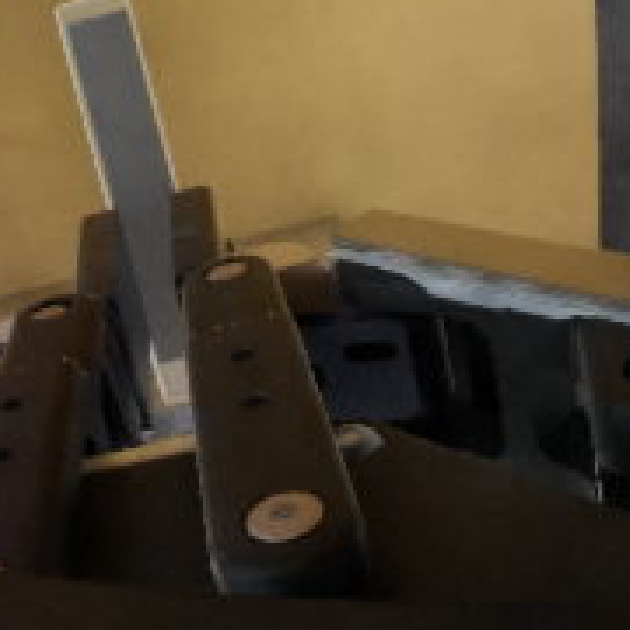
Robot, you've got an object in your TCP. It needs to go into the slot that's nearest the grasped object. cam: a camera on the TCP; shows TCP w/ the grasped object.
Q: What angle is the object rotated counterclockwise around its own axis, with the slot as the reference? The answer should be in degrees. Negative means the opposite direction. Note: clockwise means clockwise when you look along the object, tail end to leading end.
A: -1
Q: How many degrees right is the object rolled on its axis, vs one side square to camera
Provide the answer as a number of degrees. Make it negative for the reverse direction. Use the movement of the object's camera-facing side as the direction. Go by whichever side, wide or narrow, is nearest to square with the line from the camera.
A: -6
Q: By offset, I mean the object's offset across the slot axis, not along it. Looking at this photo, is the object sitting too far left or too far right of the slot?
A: It's sitting too far right.
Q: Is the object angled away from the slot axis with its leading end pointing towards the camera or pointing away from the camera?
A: towards
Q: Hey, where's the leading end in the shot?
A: (198, 394)
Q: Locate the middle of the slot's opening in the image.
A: (182, 418)
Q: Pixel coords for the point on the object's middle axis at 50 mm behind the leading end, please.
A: (120, 112)
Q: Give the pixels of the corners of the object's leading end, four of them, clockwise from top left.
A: (166, 397), (231, 382), (232, 391), (165, 406)
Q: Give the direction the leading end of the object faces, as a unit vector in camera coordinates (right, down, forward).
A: [0.24, 0.96, 0.17]
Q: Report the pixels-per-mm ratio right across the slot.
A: 5.8
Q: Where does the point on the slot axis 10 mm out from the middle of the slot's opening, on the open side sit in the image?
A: (168, 373)
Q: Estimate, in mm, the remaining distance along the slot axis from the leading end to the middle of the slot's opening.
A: 3.6 mm
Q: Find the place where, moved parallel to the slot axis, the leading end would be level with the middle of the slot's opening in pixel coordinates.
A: (203, 410)
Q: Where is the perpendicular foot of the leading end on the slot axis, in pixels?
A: (177, 402)
